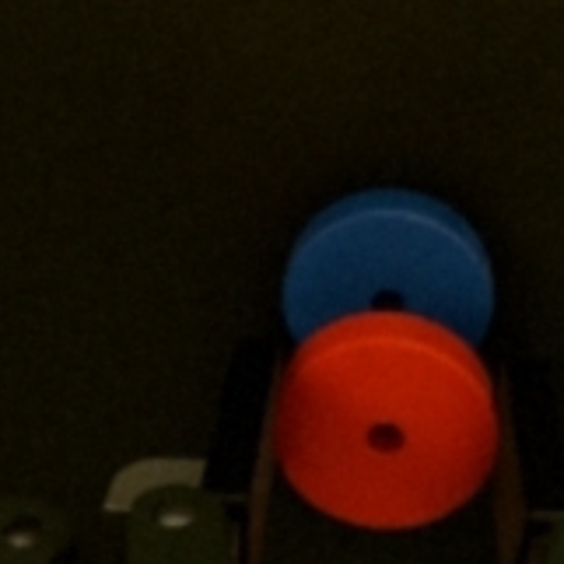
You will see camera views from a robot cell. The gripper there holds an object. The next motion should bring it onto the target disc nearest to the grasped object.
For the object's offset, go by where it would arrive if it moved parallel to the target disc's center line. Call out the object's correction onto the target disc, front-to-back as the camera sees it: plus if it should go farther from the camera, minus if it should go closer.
-10 mm
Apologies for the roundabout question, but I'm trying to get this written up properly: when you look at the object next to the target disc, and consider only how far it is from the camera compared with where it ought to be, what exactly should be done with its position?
Move it closer to the camera
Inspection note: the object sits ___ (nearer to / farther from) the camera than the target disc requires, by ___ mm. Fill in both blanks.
Farther from, 10 mm
